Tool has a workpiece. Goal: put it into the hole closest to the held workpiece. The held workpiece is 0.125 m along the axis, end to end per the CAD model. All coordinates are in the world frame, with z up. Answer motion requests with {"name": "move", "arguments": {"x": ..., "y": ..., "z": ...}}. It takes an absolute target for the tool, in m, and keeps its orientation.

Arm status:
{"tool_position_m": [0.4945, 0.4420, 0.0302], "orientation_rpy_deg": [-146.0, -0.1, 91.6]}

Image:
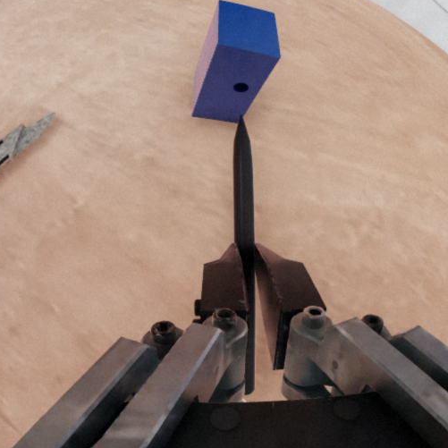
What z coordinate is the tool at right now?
0.0302 m
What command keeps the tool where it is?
{"name": "move", "arguments": {"x": 0.4945, "y": 0.4420, "z": 0.0302}}
